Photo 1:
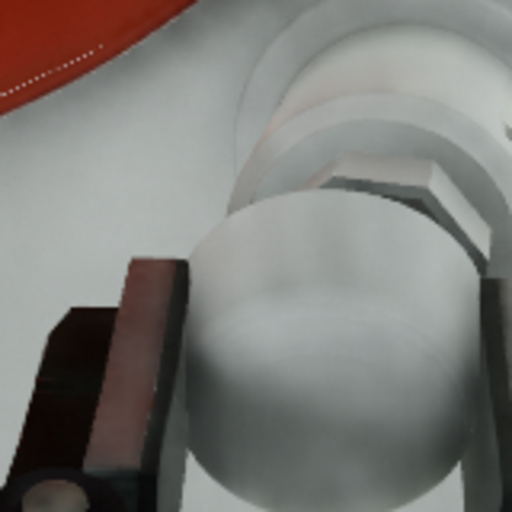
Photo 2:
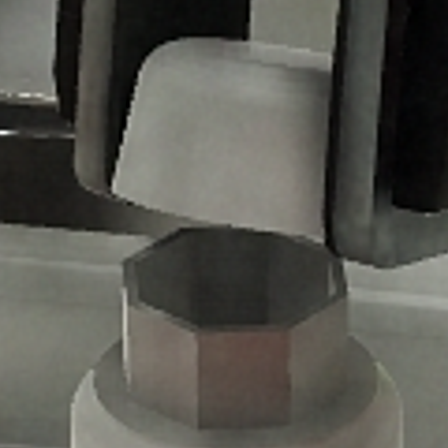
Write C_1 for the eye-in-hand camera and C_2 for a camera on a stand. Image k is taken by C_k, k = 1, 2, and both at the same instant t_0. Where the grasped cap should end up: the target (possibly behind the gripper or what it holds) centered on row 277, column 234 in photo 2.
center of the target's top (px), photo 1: [369, 291]
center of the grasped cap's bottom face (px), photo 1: [330, 316]
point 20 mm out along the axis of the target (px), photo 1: [350, 353]
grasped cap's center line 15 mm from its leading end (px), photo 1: [325, 417]
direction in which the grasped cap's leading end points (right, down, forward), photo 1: [0.04, -0.56, 0.83]
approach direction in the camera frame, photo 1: [0.12, -0.22, 0.97]
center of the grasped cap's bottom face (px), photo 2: [255, 209]
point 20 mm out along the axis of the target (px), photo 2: [232, 117]
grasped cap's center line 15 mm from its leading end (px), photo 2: [275, 75]
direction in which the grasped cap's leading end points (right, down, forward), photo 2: [-0.14, 0.98, 0.10]
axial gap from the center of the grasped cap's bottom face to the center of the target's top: 10 mm
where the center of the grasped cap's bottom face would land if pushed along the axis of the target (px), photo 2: [256, 286]
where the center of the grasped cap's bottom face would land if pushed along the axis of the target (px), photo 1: [339, 288]
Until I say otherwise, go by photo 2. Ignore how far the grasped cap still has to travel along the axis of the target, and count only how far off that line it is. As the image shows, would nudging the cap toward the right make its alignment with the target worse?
Yes
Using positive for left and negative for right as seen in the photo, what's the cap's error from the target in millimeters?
-2 mm
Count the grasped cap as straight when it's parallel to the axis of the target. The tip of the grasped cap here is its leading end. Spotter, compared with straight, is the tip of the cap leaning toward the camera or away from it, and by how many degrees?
Toward the camera, 20°
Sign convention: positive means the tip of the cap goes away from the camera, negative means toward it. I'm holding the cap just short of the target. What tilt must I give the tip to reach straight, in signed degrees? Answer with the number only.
20
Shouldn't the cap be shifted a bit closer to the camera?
No
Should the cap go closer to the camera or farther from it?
Farther
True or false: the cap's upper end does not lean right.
false
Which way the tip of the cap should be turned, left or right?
It should be turned to the right.
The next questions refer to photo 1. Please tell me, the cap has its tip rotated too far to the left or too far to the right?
Too far to the left.
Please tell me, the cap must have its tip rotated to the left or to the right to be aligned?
To the right.
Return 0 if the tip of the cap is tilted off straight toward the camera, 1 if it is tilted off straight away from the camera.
0
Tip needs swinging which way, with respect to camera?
Away from the camera.
